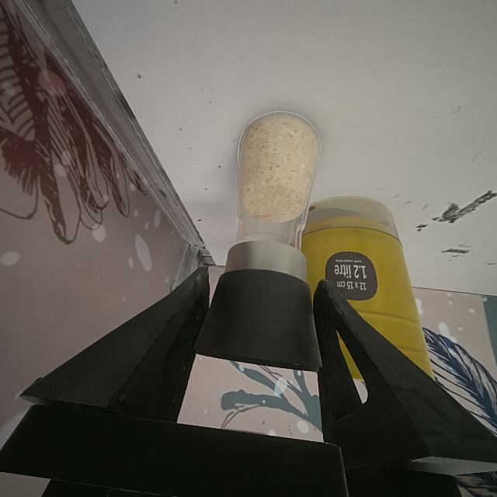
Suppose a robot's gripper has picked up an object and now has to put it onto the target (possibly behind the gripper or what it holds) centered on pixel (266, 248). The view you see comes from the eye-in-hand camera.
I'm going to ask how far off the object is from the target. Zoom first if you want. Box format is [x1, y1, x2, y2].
[200, 170, 410, 380]
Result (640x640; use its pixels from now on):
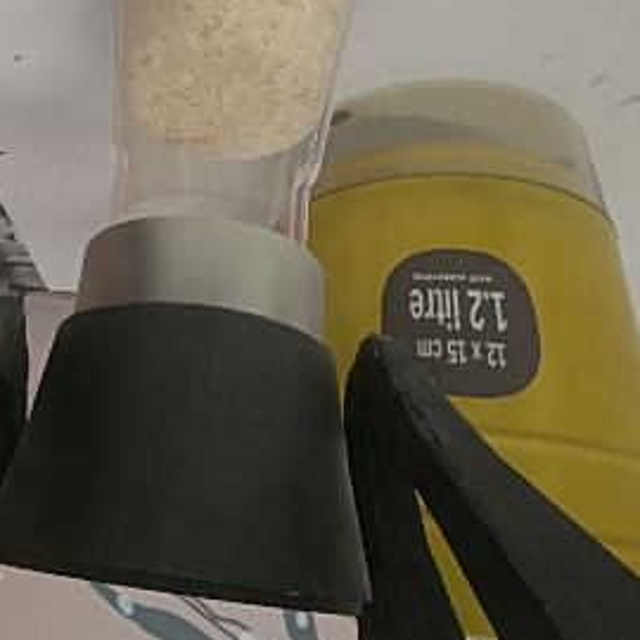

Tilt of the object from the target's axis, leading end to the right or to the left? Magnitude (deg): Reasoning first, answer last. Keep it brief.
Leading end at (201, 270)
50 mm back along its center line: (173, 546)
If it were straight, that would be at (168, 545)
The difference has a component of 4.8 px to the right
At about 6.05 px/mm, that's 4.8 / 6.05 = 0.8 mm
Its rear end leans asin(0.8 / 50) = 1° that way, so its leading end points to the left
Answer: left, 1°

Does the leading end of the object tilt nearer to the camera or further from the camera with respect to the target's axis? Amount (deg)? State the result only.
0°
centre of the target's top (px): (203, 240)
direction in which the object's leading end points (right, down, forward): [0.13, -0.90, 0.42]
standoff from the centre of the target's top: 5.8 mm
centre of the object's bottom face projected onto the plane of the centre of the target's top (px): (204, 244)
